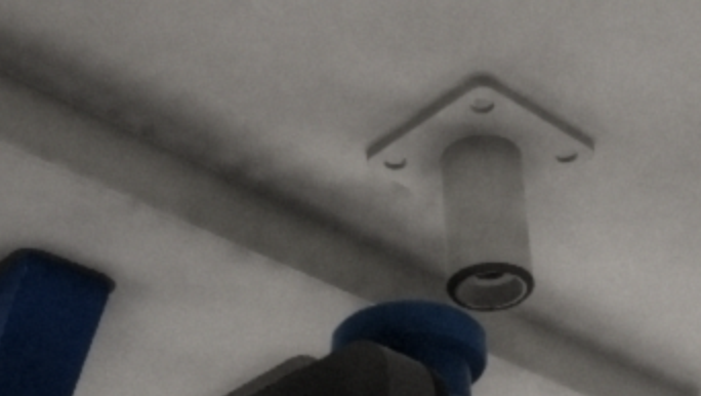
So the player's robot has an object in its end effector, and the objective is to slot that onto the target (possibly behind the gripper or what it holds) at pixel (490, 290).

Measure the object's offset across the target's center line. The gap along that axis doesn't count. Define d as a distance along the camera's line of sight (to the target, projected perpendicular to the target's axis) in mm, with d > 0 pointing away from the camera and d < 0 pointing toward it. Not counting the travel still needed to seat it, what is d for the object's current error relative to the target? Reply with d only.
1.1
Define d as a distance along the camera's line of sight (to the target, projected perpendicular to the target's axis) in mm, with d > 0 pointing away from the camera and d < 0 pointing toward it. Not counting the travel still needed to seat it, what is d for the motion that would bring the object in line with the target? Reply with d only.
-1.1
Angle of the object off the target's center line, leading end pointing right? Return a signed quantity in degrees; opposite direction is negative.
0
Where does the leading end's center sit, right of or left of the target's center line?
Left
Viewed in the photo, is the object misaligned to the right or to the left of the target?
Left
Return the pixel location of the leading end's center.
(408, 336)
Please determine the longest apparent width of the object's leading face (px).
154
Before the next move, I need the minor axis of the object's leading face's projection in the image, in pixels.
74
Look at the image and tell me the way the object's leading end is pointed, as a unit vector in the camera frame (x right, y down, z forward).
[-0.04, -0.77, 0.64]
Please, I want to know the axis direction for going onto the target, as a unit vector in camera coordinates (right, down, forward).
[-0.05, -0.77, 0.64]
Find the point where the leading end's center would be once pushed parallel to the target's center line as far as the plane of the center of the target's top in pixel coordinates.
(407, 300)
